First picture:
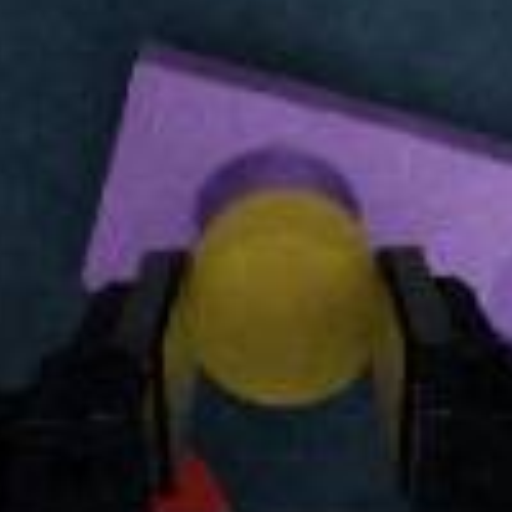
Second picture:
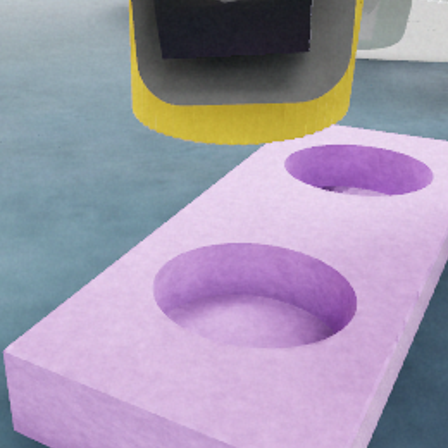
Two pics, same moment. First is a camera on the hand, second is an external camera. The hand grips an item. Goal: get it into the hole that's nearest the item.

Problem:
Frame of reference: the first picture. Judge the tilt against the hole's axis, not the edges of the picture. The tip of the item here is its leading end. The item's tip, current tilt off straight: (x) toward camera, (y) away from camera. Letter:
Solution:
y
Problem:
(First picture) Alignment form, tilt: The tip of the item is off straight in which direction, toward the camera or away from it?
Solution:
The tip is off straight by 1.7° away from the camera.
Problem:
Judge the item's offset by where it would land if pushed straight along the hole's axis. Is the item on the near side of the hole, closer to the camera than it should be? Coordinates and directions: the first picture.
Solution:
Yes
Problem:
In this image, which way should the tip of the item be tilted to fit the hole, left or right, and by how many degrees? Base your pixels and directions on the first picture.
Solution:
Left, 3.8 degrees
